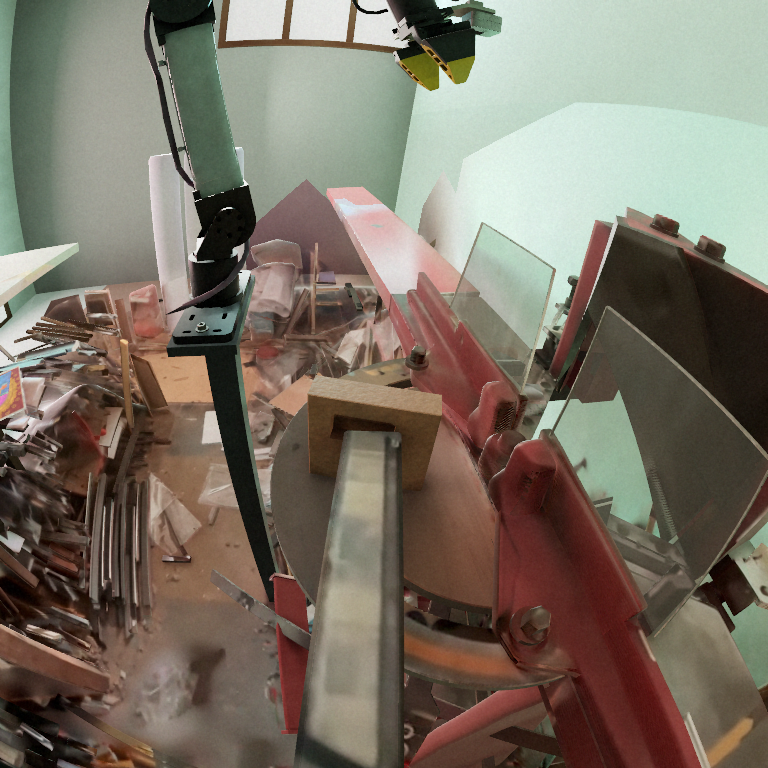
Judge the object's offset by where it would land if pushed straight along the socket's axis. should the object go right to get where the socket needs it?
no
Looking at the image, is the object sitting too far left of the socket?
No
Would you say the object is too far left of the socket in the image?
No
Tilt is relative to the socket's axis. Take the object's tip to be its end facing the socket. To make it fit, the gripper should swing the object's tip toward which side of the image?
Right
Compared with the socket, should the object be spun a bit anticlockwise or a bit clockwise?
clockwise
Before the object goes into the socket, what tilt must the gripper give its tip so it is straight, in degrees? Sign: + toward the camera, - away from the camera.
+5°
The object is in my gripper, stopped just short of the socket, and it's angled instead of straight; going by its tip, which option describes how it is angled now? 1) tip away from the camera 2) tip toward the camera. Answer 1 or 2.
1
